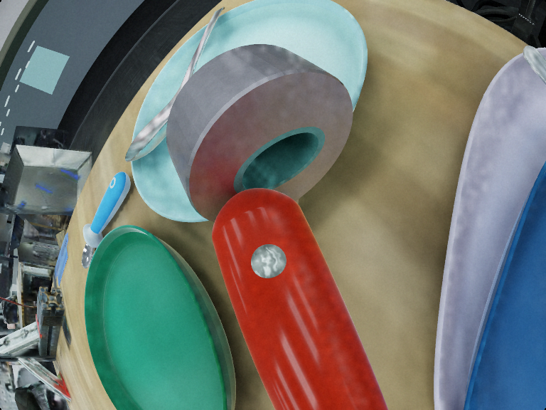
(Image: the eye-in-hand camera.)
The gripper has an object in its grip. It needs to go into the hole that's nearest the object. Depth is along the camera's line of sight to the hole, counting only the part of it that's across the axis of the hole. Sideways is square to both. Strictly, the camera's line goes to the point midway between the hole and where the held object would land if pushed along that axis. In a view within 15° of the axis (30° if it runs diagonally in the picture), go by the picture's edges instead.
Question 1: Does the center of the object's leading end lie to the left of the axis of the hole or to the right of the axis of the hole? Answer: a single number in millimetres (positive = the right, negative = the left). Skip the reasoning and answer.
-10
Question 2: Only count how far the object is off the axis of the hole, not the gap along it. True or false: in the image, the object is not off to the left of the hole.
False
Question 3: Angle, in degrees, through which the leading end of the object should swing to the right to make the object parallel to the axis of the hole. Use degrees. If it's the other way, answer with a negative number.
-11
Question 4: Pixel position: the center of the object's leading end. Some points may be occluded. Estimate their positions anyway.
(244, 192)
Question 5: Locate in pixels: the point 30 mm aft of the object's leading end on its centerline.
(302, 339)
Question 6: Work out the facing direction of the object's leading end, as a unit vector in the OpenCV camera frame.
[-0.35, -0.81, 0.47]
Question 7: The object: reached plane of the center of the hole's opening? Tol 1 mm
yes
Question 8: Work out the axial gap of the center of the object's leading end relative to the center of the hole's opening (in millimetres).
0 mm
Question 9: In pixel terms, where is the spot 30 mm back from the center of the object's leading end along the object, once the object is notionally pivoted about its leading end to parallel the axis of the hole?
(334, 322)
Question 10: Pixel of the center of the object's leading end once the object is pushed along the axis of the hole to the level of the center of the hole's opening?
(243, 190)
